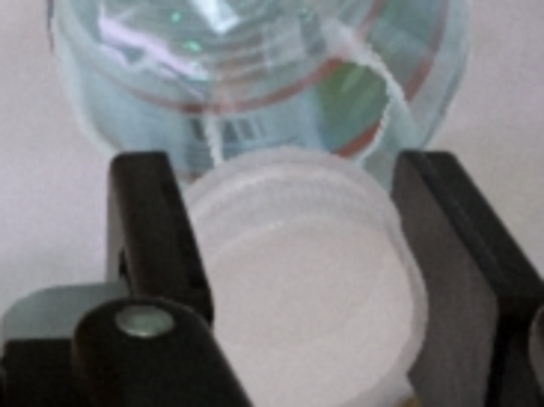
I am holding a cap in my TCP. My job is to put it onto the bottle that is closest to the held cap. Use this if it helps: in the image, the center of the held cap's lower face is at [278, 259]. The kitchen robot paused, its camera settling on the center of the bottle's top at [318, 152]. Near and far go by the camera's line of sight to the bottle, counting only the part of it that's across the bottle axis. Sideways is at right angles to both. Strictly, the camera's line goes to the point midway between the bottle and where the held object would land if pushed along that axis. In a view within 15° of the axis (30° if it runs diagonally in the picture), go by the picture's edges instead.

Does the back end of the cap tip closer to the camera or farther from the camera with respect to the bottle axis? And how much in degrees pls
2° farther

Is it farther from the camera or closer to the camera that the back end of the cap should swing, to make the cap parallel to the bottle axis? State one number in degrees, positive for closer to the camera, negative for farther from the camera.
2

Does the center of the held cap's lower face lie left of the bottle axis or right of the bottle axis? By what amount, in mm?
9.0 mm left

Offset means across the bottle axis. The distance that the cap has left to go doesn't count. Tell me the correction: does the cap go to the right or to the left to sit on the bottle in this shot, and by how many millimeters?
To the right, 9.0 millimeters

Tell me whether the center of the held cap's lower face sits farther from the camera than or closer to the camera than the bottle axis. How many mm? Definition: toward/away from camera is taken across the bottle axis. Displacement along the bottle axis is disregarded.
2.9 mm farther

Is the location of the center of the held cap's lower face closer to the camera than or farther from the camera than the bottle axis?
farther
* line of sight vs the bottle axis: 25°
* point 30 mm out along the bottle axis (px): [372, 265]
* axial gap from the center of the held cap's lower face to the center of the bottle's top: 16.4 mm
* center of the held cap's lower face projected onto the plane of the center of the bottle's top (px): [257, 199]
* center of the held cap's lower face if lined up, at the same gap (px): [345, 209]
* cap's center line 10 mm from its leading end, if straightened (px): [293, 302]
